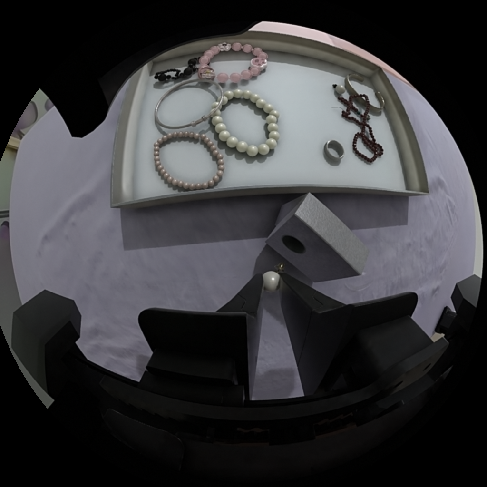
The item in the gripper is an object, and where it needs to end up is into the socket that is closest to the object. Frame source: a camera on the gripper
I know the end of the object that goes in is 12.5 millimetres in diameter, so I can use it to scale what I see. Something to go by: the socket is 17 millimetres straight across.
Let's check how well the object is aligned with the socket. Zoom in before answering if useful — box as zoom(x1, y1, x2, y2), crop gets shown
zoom(220, 210, 320, 310)
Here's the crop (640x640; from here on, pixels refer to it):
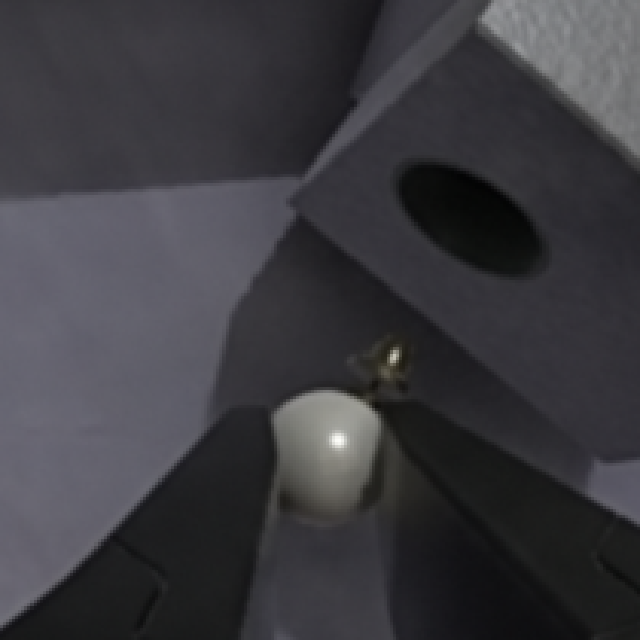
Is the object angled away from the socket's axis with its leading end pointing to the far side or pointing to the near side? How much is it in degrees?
near side, 6.8 degrees
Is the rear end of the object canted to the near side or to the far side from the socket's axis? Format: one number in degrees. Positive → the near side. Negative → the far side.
-6.8
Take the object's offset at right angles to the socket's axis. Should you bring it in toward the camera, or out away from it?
In toward the camera
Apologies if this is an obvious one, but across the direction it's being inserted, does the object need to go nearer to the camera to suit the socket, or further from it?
nearer
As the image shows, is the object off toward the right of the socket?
Yes
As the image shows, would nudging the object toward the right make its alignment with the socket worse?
Yes
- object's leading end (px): (404, 340)
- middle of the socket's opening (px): (468, 221)
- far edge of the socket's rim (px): (449, 252)
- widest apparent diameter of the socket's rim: 164 px
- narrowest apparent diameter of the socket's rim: 79 px
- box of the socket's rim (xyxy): [398, 163, 542, 275]
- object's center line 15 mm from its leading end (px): (319, 467)
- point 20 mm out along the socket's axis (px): (366, 376)
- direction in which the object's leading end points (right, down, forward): [0.58, -0.78, 0.22]
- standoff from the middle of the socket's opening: 14.2 mm
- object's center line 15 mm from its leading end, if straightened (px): (320, 463)
